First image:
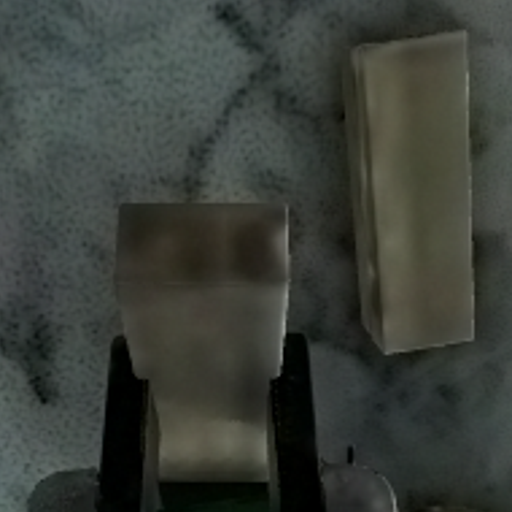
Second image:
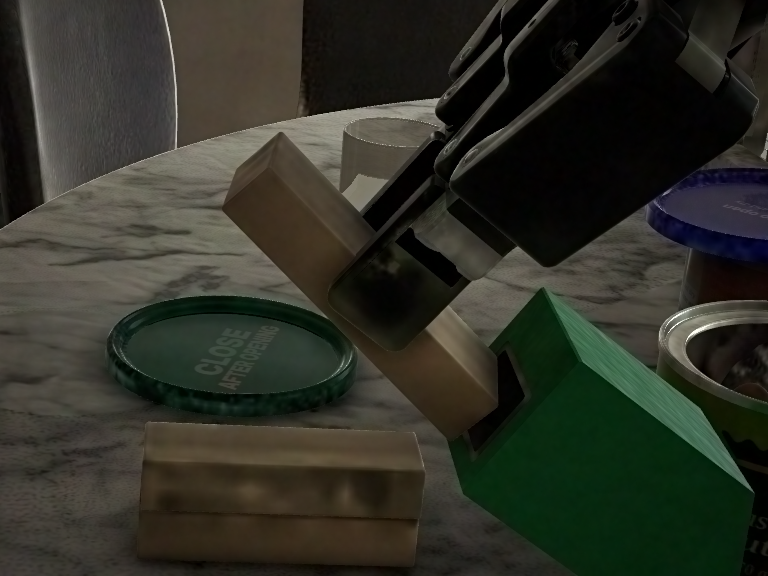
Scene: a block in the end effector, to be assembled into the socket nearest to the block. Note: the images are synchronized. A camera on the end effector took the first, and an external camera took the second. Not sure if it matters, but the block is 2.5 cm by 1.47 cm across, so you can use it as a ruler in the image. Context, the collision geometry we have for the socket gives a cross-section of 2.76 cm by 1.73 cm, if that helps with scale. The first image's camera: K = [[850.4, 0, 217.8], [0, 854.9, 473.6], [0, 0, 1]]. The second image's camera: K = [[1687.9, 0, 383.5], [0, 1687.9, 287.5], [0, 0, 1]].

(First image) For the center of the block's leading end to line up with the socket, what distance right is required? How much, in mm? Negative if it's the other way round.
-2

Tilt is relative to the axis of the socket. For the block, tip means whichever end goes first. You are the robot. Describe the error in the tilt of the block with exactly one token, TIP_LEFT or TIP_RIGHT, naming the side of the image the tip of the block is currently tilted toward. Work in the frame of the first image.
TIP_LEFT

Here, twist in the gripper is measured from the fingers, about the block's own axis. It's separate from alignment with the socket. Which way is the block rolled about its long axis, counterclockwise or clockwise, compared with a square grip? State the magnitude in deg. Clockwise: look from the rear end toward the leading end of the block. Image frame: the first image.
Clockwise, 1°

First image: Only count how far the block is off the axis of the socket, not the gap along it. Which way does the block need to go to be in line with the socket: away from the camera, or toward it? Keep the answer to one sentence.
It needs to go toward the camera.

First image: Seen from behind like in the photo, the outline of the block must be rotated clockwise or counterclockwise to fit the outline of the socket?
counterclockwise

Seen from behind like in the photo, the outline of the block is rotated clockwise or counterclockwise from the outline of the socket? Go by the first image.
clockwise

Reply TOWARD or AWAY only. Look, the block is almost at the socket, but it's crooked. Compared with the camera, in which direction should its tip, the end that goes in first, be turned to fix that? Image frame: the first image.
TOWARD
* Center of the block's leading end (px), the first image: (214, 452)
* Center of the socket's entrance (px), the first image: (207, 468)
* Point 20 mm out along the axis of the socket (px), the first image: (197, 419)
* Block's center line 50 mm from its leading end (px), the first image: (207, 335)
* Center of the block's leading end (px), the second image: (475, 399)
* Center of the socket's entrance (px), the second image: (490, 399)
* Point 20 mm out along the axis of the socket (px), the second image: (424, 350)
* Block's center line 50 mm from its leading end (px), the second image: (329, 249)
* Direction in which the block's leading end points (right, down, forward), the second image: [0.67, 0.69, 0.28]
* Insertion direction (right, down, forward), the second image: [0.77, 0.57, 0.30]
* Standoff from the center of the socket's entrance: 2 mm
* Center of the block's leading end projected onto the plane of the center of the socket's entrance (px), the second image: (481, 403)
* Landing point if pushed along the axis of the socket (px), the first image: (215, 456)
